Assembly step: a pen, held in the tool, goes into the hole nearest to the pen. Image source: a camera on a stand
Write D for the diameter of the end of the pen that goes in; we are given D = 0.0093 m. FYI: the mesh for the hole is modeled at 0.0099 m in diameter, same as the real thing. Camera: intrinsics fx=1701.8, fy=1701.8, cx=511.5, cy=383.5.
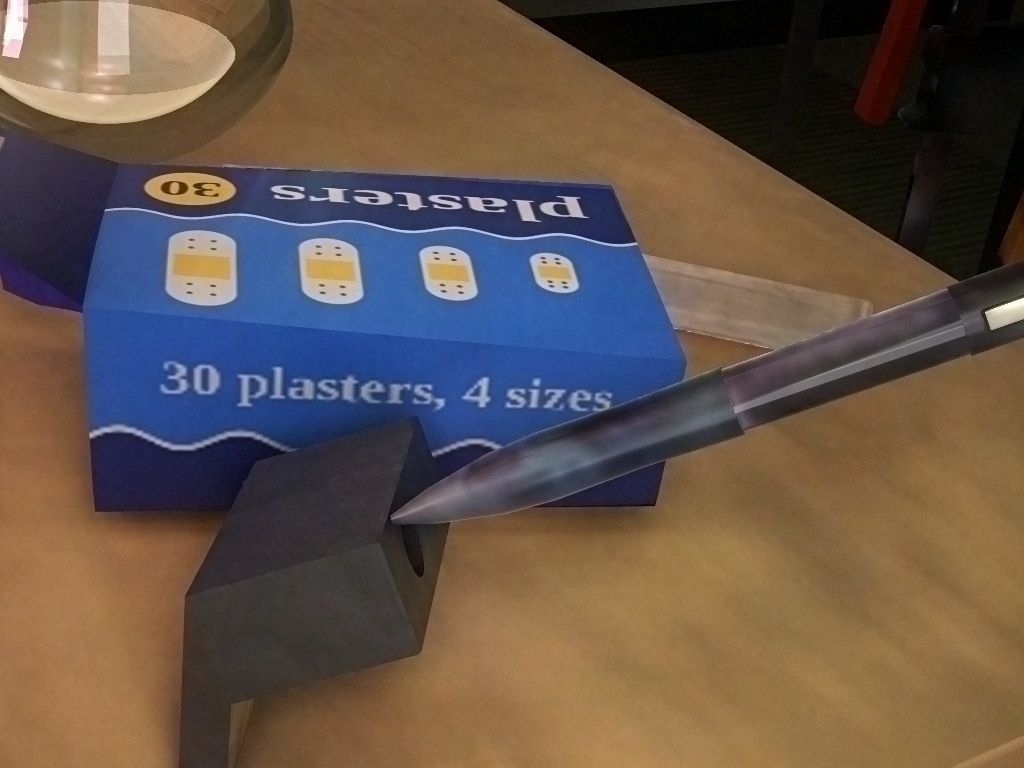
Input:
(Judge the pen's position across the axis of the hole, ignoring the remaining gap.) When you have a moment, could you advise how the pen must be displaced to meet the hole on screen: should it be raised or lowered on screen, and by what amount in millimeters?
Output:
Lowered, 4 mm
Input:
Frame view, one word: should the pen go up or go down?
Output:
down
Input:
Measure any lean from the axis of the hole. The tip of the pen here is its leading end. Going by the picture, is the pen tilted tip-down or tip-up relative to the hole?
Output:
tip-down
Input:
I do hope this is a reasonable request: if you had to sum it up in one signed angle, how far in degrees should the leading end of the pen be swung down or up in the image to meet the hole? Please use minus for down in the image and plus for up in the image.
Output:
+4°
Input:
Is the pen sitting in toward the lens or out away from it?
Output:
in
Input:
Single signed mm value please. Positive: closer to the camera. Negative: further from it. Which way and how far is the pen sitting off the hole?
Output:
10
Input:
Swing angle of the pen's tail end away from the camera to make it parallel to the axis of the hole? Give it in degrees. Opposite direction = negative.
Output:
1
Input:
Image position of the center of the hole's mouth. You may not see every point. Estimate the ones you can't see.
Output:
(412, 544)
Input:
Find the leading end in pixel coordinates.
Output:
(392, 519)
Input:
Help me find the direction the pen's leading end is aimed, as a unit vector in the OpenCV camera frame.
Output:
[-0.93, 0.33, 0.18]
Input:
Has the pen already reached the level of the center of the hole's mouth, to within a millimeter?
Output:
yes
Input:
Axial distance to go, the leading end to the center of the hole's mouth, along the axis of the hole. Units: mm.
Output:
1 mm
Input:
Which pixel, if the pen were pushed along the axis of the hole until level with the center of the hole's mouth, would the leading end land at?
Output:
(389, 520)
